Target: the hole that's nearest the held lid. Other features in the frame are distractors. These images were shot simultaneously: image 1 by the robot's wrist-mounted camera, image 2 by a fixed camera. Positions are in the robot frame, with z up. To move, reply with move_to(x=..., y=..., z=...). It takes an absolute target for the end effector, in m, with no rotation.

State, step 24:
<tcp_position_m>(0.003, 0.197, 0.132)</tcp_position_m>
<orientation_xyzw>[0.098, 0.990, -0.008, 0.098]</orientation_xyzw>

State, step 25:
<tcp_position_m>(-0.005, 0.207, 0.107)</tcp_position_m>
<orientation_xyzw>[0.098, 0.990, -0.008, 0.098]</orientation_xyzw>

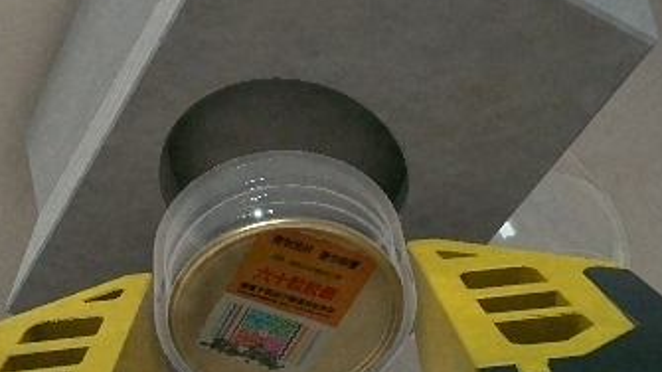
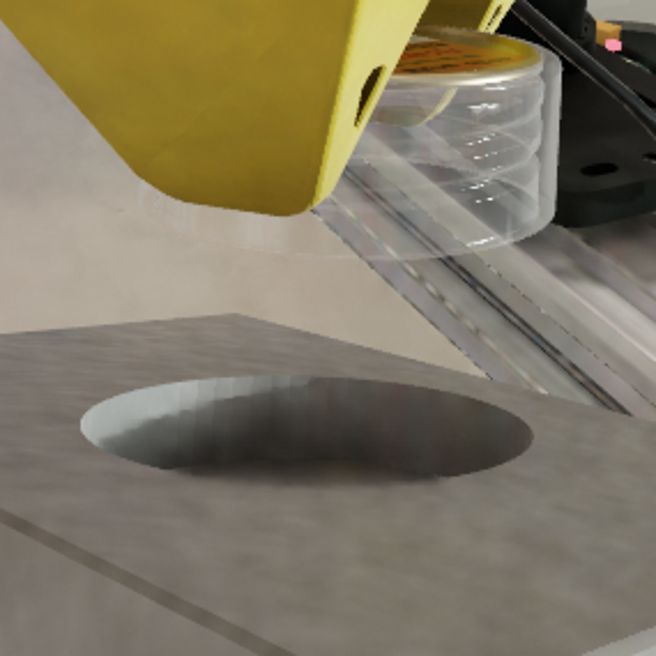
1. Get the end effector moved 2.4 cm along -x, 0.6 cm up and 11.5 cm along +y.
move_to(x=-0.029, y=0.322, z=0.113)
